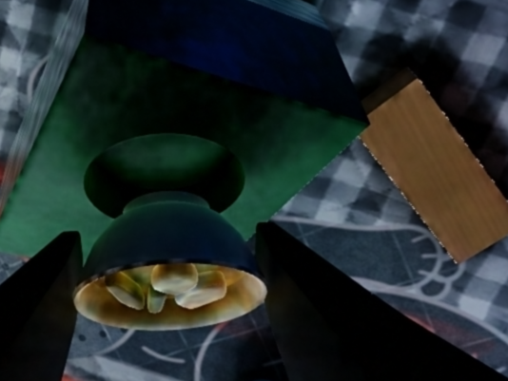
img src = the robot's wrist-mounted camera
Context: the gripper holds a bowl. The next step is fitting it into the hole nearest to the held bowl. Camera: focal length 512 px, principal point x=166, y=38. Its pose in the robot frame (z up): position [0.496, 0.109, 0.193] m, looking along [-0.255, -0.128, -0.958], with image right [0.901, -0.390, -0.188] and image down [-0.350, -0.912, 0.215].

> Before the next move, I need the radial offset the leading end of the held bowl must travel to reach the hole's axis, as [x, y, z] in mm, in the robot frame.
[0.0, 0.5, 0.3]

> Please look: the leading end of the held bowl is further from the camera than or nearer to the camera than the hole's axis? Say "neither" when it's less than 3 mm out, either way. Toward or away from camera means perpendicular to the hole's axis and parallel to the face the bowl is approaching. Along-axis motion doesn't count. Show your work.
Leading end at x=166, y=212, hole at x=164, y=185
Gap along the axis ≈ 7.3 mm
Pushed straight in, it lands at x=165, y=186
Its miss has a component of 1.1 px further from the camera
Scale that way ≈ 2.28 px/mm
Offset = 1.1 / 2.28 = 0.5 mm
So: neither

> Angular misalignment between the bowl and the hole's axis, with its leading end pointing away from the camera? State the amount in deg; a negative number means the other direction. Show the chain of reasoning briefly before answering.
Leading end at x=166, y=212
20 mm back along its center line: x=171, y=299
If it were straight, that would be at x=169, y=296
The difference has a component of 3.7 px further from the camera
At about 2.04 px/mm, that's 3.7 / 2.04 = 1.8 mm
Its tail end leans asin(1.8 / 20) = 5° that way, so its leading end points nearer to the camera
So: -5

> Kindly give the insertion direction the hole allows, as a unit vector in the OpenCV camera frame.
[-0.03, -0.64, 0.77]

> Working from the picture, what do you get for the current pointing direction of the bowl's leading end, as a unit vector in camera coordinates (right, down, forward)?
[-0.05, -0.71, 0.70]
